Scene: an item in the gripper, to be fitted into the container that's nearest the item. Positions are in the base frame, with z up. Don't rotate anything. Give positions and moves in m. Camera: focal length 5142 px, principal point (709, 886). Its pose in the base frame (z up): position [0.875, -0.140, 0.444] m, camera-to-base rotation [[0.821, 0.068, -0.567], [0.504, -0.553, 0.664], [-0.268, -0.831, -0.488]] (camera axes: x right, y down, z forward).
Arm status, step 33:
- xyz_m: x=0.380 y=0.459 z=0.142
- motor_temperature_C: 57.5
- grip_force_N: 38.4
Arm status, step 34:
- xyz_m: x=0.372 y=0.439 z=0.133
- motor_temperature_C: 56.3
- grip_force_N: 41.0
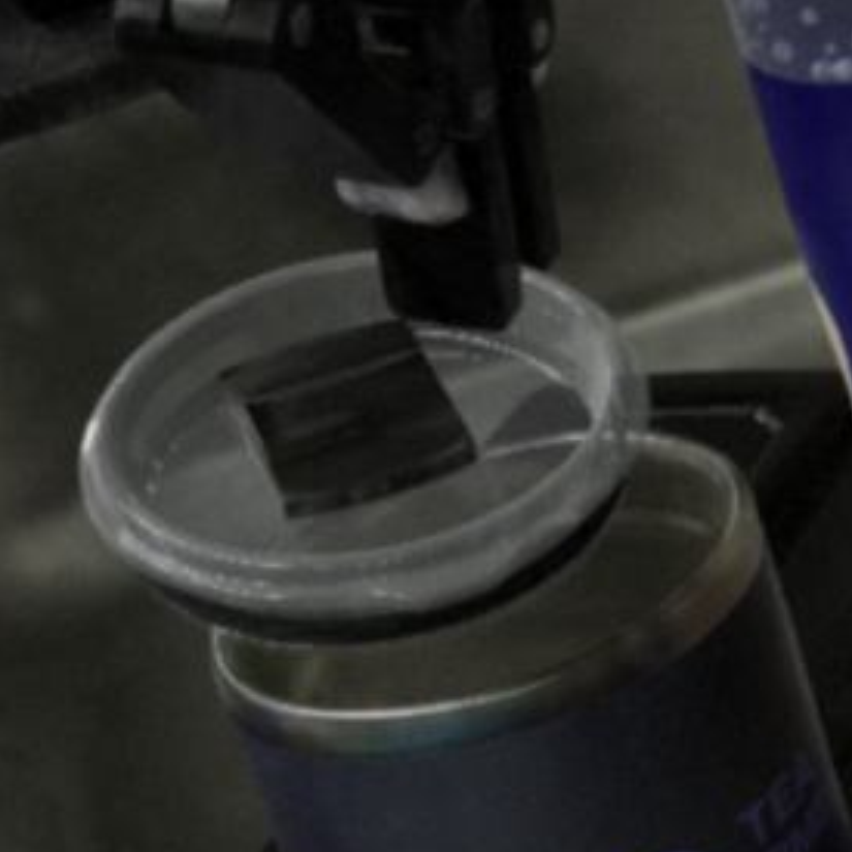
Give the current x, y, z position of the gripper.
x=0.372 y=0.439 z=0.133
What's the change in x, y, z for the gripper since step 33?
x=-0.008 y=-0.020 z=-0.009
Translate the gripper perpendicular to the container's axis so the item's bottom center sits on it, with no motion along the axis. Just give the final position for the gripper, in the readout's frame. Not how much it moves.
x=0.378 y=0.449 z=0.133
